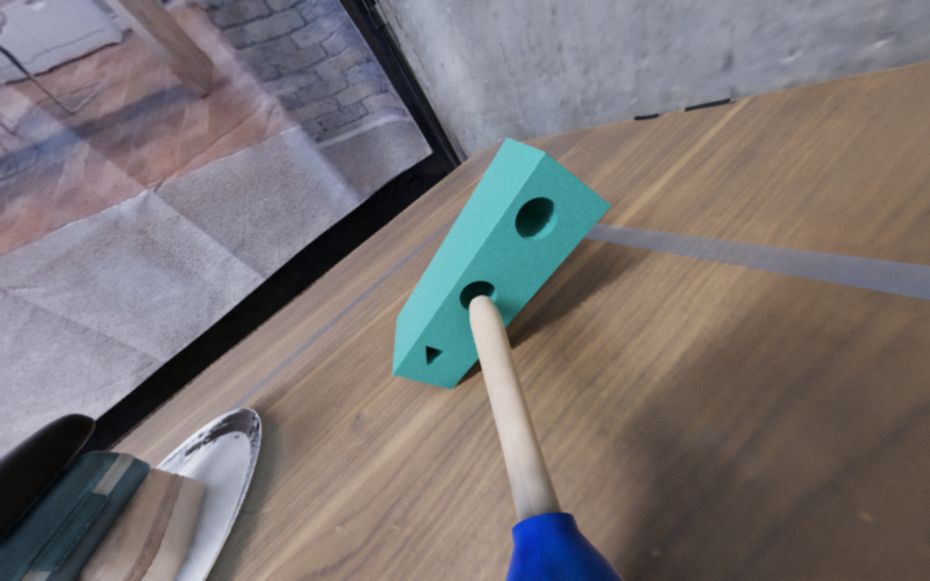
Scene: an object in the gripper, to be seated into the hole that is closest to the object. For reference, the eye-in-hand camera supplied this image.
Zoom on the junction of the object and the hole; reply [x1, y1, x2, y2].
[400, 240, 530, 370]
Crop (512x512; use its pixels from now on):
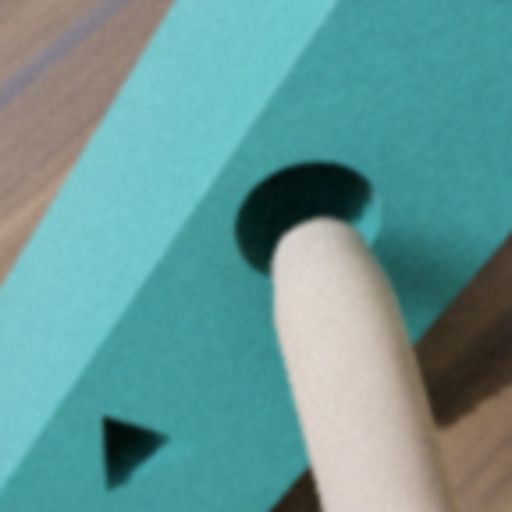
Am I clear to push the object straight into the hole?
Yes. It's lined up and straight, so push it straight in.
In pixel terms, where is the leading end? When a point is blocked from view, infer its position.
[318, 248]
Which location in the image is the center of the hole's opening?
[308, 224]
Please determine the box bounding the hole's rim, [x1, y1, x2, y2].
[235, 161, 381, 282]
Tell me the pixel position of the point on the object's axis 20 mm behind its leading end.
[343, 339]
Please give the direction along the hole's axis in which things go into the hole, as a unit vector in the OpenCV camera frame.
[-0.15, -0.57, 0.81]
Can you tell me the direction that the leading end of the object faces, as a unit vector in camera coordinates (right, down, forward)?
[-0.12, -0.55, 0.83]
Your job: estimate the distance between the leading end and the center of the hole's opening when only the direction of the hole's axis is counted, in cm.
0.60 cm
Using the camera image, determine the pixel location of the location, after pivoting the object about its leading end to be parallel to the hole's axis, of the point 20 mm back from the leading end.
[348, 340]
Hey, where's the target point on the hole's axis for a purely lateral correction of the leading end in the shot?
[316, 248]
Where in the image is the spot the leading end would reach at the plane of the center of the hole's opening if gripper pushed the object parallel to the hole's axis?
[310, 224]
